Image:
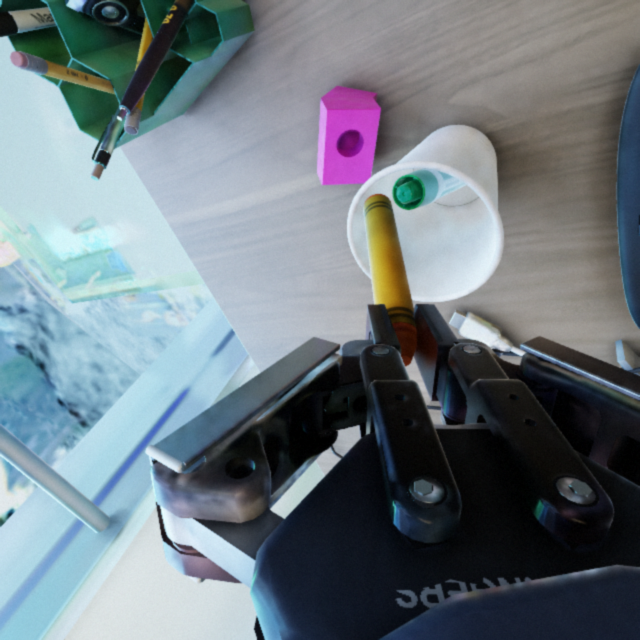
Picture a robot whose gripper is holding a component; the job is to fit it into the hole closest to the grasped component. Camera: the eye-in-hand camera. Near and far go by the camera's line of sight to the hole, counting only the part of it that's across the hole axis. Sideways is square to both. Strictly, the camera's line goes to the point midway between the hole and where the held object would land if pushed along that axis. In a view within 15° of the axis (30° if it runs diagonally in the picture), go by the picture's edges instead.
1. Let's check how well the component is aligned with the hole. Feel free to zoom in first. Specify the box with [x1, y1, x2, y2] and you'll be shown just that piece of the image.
[270, 80, 480, 290]
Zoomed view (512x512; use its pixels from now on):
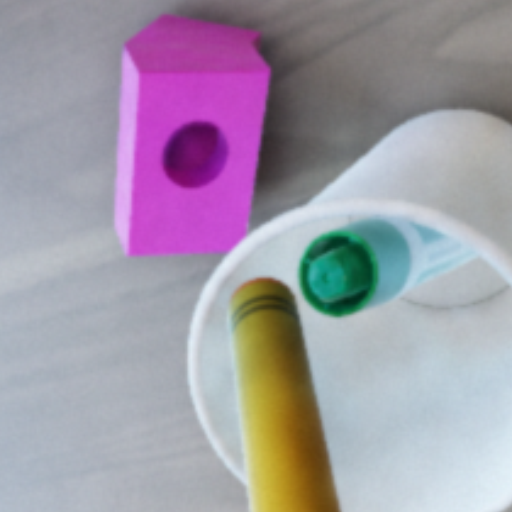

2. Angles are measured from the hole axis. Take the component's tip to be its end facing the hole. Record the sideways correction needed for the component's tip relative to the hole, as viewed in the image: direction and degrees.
Left, 9°

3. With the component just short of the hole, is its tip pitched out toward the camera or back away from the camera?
Back away from the camera

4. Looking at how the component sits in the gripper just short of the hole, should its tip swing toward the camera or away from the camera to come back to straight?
Its tip should swing 6° toward the camera.
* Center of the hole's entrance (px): (195, 155)
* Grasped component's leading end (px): (261, 307)
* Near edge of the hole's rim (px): (180, 126)
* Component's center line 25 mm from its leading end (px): (271, 367)
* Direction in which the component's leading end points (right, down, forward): [0.01, -0.70, 0.71]
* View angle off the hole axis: 27°
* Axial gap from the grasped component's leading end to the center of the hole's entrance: 81 mm
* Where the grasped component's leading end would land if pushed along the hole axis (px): (184, 158)
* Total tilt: 11°
